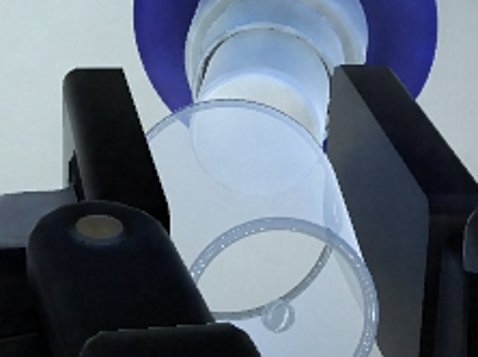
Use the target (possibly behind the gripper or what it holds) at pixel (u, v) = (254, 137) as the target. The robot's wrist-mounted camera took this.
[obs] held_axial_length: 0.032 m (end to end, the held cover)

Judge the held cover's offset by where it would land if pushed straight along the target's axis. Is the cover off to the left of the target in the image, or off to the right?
It's off to the left.
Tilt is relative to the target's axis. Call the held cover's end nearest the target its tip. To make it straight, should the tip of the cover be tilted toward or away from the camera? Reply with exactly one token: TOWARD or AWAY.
TOWARD
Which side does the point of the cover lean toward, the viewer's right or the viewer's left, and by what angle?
The viewer's left, 13.0°
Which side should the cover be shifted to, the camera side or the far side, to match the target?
The far side, 2.0 mm.
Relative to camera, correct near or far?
Far
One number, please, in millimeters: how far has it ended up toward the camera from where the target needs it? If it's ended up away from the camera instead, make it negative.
+2.0 mm
